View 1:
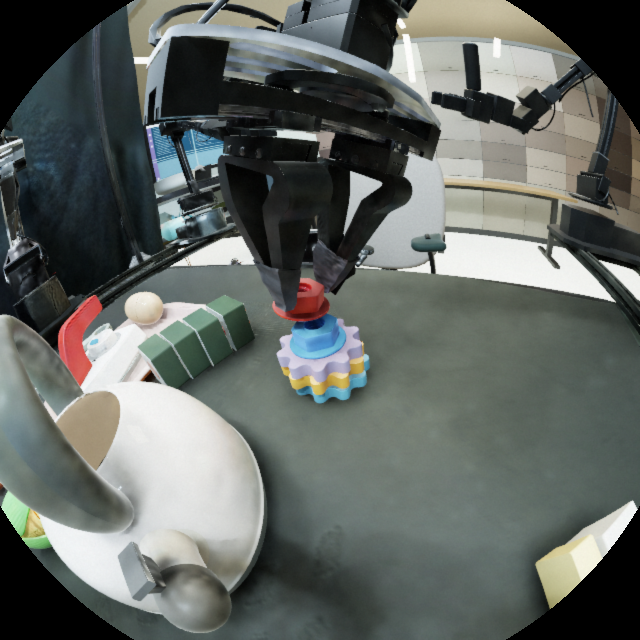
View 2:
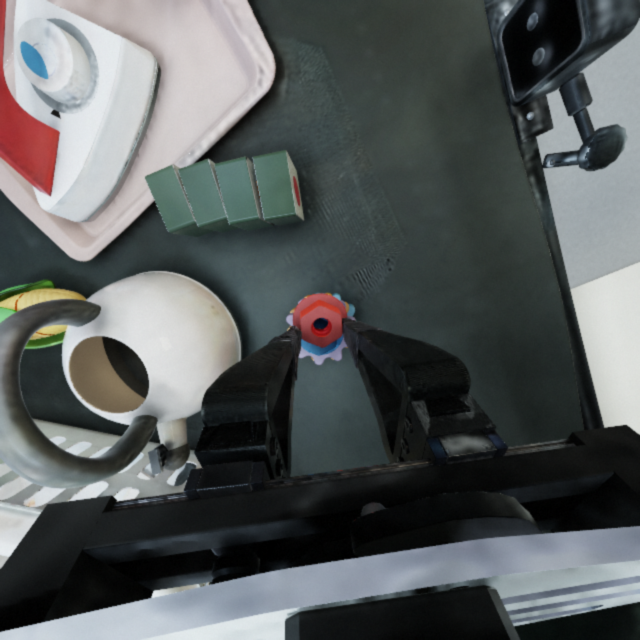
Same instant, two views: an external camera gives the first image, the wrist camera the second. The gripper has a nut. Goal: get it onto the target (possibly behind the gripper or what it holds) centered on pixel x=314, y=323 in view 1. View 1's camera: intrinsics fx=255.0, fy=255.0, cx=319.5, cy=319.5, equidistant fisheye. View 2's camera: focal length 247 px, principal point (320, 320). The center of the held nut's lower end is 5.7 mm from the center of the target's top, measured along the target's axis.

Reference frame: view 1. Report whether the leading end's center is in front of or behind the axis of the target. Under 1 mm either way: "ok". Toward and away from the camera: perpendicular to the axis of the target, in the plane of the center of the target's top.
behind
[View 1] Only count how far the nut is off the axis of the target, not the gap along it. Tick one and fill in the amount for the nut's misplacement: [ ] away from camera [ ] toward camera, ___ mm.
Away from camera, 12.7 mm
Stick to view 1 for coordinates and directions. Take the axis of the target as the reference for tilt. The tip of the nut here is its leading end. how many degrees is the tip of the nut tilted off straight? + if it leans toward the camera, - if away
-3°
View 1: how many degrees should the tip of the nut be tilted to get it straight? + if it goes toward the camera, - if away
+3°
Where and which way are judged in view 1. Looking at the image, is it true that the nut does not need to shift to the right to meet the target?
No
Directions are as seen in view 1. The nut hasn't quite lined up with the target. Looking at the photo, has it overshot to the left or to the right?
It has overshot to the left.
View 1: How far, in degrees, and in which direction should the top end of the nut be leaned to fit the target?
12° to the left
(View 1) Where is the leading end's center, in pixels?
(301, 306)
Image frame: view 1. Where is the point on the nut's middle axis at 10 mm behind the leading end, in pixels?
(301, 291)
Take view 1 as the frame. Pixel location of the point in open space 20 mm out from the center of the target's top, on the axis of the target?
(307, 292)
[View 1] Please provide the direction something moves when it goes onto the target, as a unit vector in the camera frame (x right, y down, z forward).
[0.16, 0.83, 0.54]
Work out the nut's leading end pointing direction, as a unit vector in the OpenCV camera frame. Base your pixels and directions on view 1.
[-0.05, 0.83, 0.56]
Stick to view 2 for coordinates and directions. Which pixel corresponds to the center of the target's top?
(318, 337)
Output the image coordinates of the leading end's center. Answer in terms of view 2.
(320, 319)
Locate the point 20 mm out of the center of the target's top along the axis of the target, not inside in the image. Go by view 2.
(315, 347)
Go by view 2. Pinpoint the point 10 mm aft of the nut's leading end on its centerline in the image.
(321, 325)
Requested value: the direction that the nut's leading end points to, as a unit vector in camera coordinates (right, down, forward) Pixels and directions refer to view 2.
[-0.07, -0.38, 0.92]
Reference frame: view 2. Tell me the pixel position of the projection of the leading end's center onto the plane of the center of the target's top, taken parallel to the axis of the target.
(320, 317)
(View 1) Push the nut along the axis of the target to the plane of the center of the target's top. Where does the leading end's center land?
(302, 314)
